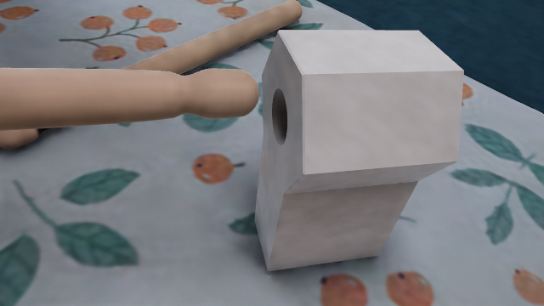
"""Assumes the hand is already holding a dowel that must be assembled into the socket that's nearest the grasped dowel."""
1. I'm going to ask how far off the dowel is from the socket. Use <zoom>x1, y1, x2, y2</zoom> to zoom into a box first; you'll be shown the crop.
<zoom>120, 0, 350, 230</zoom>
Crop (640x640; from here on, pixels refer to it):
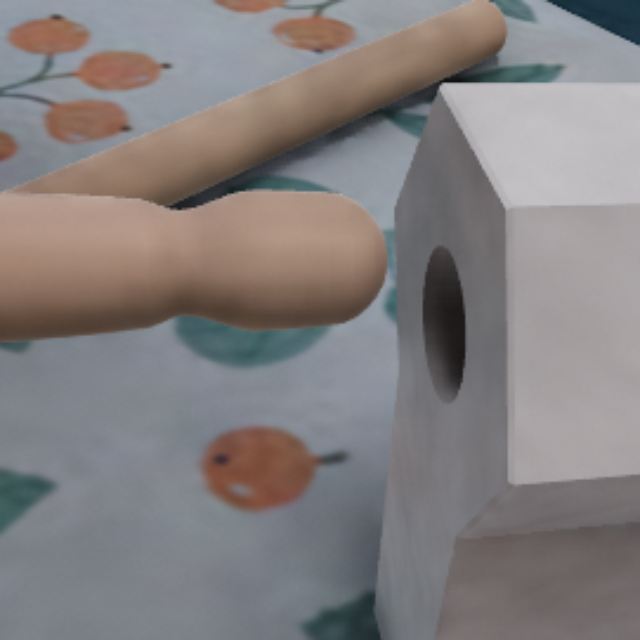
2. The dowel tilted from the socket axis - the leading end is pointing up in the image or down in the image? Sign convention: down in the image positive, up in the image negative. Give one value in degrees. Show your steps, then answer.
Leading end at (387, 258)
30 mm back along its center line: (111, 265)
If it were straight, that would be at (111, 267)
The difference has a component of 2.2 px up in the image
At about 9.56 px/mm, that's 2.2 / 9.56 = 0.2 mm
Its tail end leans asin(0.2 / 30) = 0° that way
So: 0
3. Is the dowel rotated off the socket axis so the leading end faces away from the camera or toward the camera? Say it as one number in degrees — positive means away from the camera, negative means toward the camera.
2
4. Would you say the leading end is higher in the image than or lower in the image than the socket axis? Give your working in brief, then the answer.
Leading end at (387, 258), socket at (442, 325)
Gap along the axis ≈ 7.7 mm
Pushed straight in, it lands at (453, 255)
Its miss has a component of 69.0 px up in the image
Scale that way ≈ 8.61 px/mm
Offset = 69.0 / 8.61 = 8.0 mm
So: Higher
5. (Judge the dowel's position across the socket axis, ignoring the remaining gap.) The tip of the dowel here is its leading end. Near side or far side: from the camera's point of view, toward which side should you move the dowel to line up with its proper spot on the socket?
Far side
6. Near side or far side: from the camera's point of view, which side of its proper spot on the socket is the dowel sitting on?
Near side
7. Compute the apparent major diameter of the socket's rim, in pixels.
159
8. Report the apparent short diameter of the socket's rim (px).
42
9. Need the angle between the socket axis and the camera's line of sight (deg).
75
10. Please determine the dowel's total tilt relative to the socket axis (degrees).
2
